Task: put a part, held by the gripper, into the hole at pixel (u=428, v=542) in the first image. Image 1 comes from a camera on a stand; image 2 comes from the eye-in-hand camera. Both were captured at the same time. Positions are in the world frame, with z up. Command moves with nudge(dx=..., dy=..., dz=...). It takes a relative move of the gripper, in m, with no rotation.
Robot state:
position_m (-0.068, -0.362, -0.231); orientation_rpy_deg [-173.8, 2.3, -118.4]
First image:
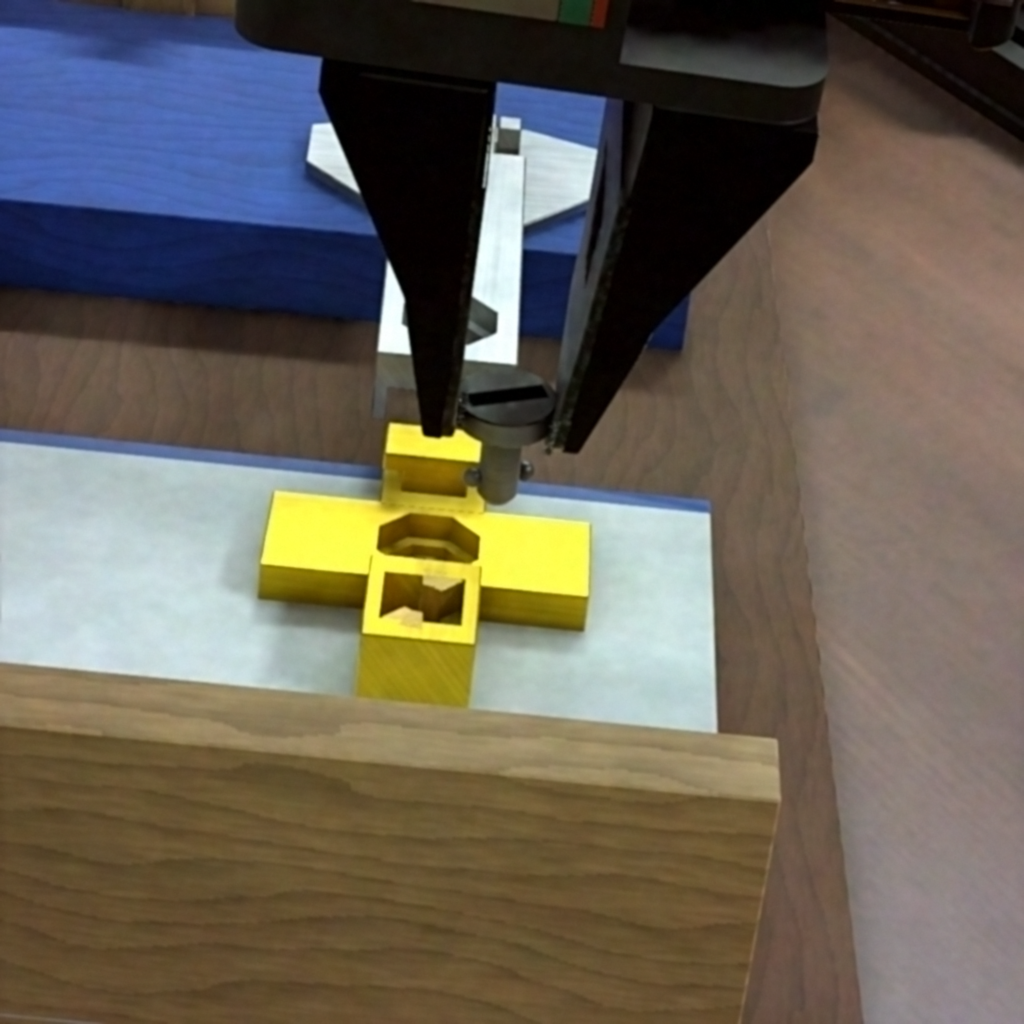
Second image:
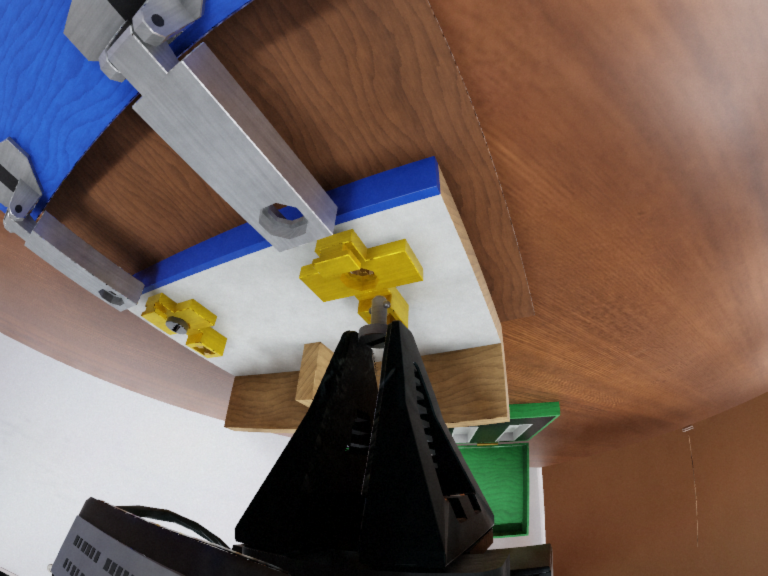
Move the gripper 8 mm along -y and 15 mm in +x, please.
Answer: nudge(dx=0.015, dy=-0.008, dz=0.000)

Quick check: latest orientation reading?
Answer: [-173.8, 2.3, -118.4]
